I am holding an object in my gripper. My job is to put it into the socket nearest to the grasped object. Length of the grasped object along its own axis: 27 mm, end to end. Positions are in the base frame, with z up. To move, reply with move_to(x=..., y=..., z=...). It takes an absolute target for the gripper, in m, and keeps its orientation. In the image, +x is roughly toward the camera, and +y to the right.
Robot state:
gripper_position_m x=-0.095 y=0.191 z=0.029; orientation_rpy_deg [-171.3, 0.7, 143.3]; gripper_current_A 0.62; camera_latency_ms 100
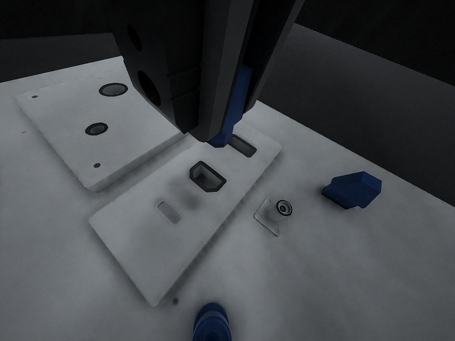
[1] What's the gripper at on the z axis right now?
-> 0.029
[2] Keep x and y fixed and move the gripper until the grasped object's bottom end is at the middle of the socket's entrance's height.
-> move_to(x=-0.095, y=0.191, z=-0.002)
